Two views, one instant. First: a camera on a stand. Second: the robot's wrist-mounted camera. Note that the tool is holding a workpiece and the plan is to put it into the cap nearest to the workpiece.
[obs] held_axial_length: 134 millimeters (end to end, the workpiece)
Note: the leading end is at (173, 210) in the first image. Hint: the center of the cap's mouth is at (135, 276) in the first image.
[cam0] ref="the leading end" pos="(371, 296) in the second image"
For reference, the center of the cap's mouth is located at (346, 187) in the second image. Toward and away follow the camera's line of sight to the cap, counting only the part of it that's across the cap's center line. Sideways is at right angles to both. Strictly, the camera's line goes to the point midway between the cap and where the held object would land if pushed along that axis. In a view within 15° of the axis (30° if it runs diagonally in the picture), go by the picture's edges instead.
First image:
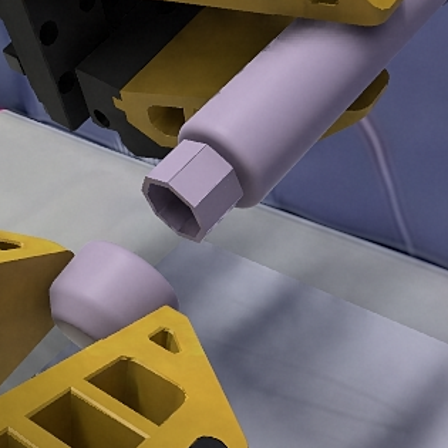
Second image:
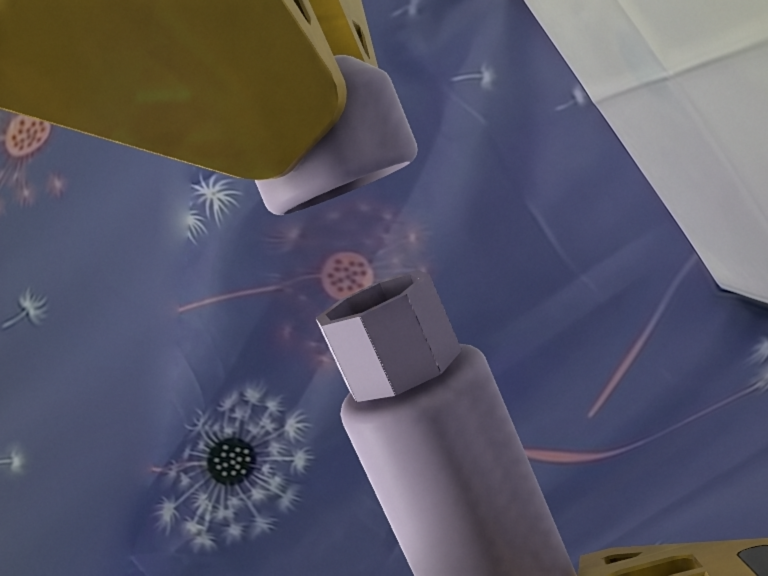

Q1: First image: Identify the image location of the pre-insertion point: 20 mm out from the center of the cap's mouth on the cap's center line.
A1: (193, 200)
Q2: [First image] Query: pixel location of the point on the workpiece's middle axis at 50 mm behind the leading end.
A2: (321, 61)
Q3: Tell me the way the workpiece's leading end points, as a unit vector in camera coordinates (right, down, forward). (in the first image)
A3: [-0.64, 0.70, -0.32]
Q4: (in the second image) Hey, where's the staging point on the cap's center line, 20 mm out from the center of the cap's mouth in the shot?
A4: (403, 325)
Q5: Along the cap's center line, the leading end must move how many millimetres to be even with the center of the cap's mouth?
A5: 15 mm
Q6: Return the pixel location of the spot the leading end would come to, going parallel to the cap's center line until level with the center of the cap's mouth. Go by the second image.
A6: (329, 194)
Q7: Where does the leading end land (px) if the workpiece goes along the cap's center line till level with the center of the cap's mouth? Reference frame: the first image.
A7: (128, 267)
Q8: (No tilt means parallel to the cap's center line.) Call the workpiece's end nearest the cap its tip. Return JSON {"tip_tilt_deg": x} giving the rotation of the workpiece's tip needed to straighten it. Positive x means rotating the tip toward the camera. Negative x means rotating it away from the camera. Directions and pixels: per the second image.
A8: {"tip_tilt_deg": -7}
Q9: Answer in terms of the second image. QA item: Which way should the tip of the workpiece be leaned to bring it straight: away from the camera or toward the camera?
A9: The tip should be leaned 7° away from the camera.
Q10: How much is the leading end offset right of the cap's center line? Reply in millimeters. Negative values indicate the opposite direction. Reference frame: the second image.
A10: -3
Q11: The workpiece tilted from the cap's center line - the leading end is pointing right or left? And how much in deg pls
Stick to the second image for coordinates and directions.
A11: Left, 1 deg
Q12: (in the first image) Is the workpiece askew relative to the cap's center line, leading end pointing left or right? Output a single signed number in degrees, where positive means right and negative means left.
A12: -6
